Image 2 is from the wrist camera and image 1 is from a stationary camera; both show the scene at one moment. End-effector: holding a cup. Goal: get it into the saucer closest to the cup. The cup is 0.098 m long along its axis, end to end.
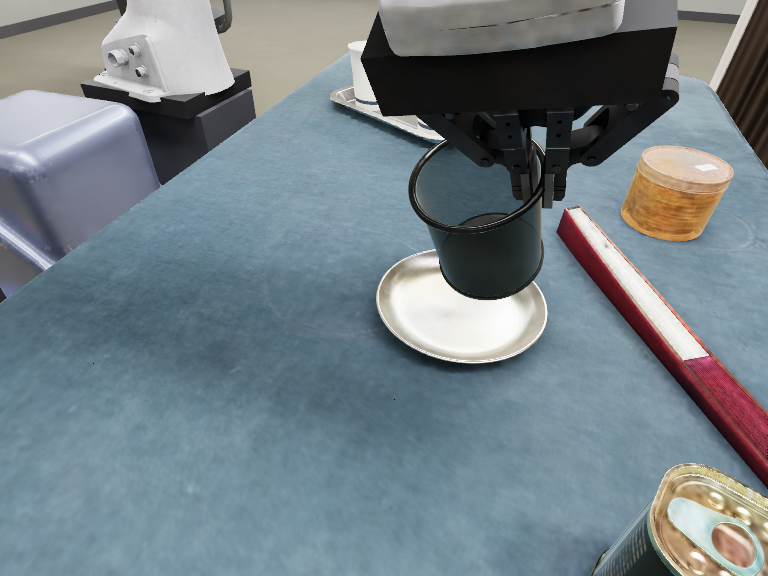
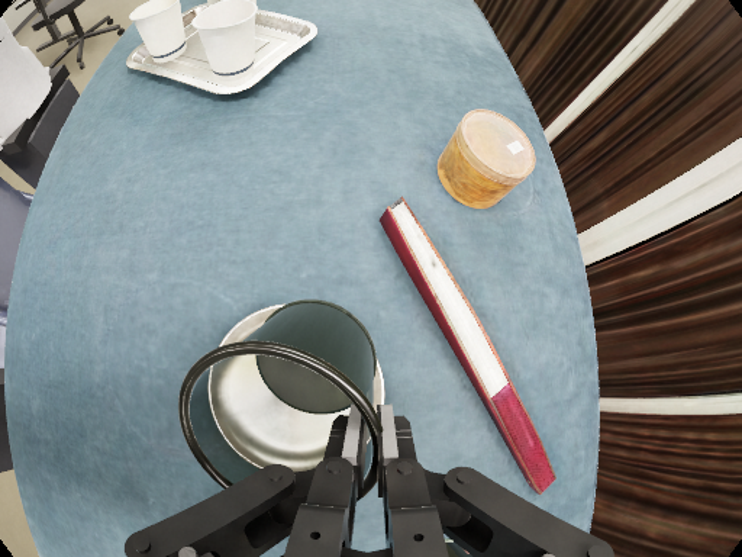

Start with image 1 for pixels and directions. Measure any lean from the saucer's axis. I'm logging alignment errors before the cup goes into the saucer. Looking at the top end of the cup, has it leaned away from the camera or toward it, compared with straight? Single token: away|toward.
toward

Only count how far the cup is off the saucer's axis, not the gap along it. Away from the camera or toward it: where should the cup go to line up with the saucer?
Toward it

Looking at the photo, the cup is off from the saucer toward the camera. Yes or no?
No

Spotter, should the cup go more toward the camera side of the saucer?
Yes

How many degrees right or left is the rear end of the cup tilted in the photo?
13° left.

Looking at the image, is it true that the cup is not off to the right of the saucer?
No

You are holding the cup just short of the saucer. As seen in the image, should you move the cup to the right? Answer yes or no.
No
